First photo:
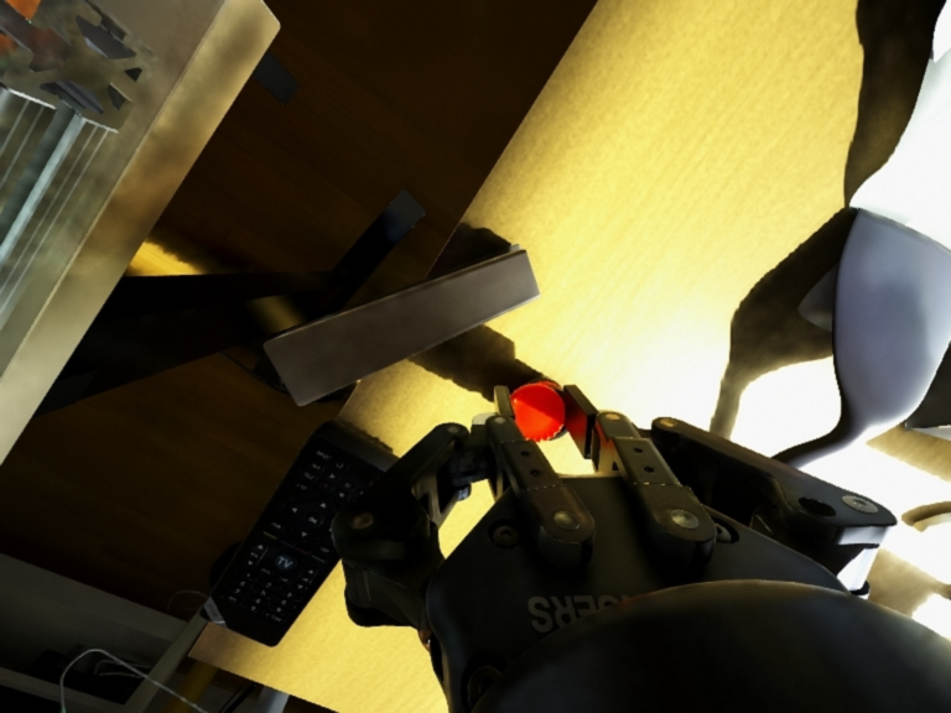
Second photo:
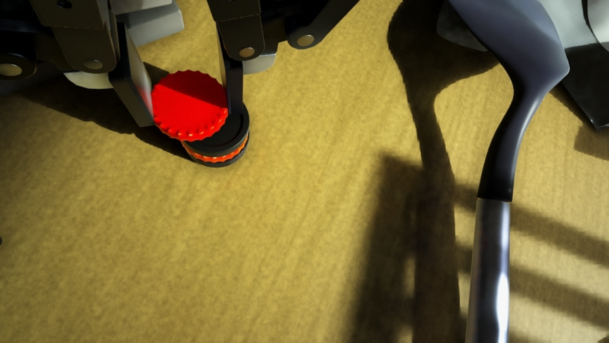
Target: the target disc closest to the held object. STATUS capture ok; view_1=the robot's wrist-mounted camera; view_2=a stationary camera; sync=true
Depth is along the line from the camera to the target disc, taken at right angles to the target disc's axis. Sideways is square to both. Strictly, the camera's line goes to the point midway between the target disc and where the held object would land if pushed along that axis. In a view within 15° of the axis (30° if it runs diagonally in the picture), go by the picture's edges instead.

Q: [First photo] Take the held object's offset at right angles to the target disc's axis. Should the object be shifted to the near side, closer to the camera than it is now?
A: No
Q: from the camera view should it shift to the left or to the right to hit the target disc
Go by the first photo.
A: to the right
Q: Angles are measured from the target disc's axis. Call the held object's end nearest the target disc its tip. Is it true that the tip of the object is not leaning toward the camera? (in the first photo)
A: Yes
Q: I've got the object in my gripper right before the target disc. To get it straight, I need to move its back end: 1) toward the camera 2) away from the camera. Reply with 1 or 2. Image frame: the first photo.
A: 2
